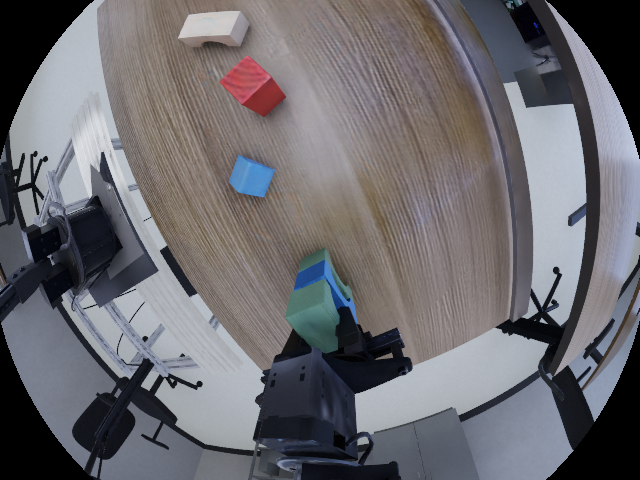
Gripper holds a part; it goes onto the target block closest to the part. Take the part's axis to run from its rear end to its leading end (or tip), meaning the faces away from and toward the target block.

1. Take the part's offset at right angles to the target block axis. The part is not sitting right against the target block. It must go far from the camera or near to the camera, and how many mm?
Far from the camera, by 2.1 mm.

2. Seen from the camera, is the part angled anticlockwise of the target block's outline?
No
